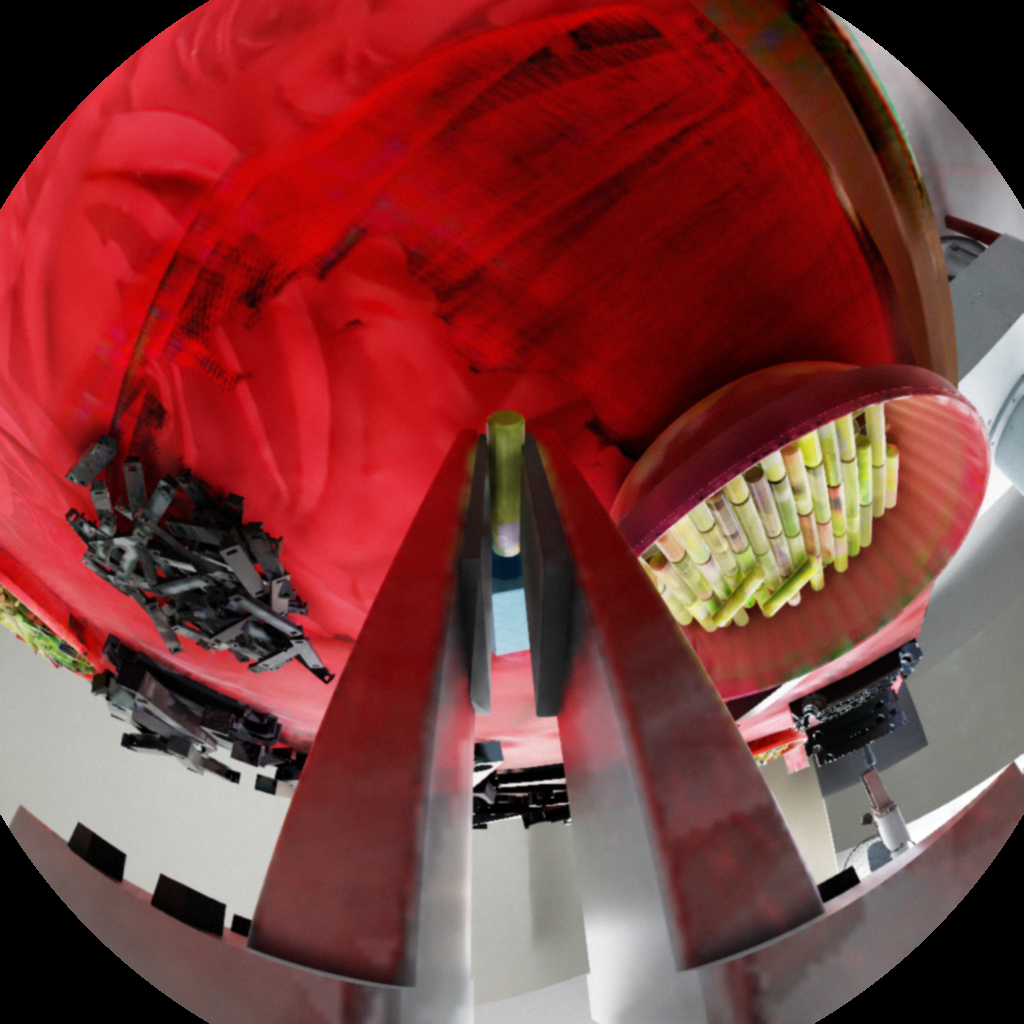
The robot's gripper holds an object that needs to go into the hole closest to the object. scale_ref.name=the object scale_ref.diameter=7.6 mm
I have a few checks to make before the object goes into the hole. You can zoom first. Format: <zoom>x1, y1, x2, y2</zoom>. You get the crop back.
<zoom>400, 450, 600, 650</zoom>
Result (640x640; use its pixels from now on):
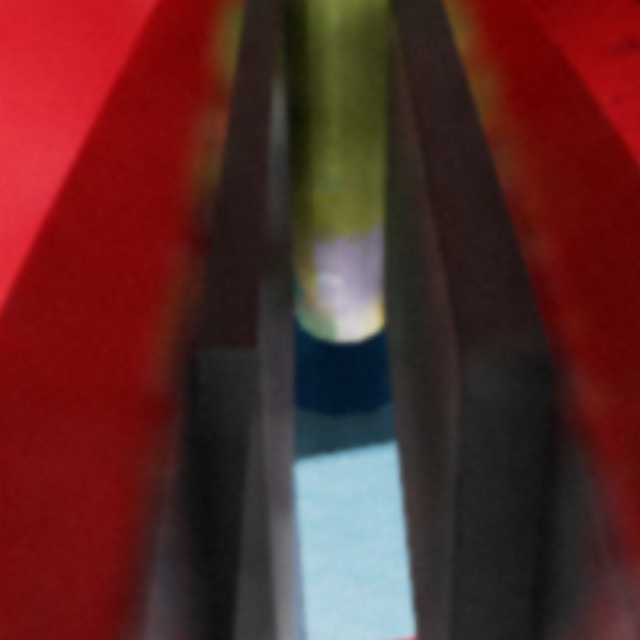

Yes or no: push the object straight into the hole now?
Yes. It's lined up and straight, so guide it straight in.
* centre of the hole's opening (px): (340, 351)
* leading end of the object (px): (342, 312)
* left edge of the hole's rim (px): (258, 351)
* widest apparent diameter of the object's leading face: 95 px
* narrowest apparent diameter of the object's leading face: 70 px
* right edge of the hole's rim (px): (423, 349)
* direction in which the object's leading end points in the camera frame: [0.00, 0.74, 0.68]
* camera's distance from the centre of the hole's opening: 10.4 cm
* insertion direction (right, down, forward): [0.00, 0.72, 0.69]
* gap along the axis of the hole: 2 mm
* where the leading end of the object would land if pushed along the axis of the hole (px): (342, 332)
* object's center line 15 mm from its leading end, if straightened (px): (340, 172)
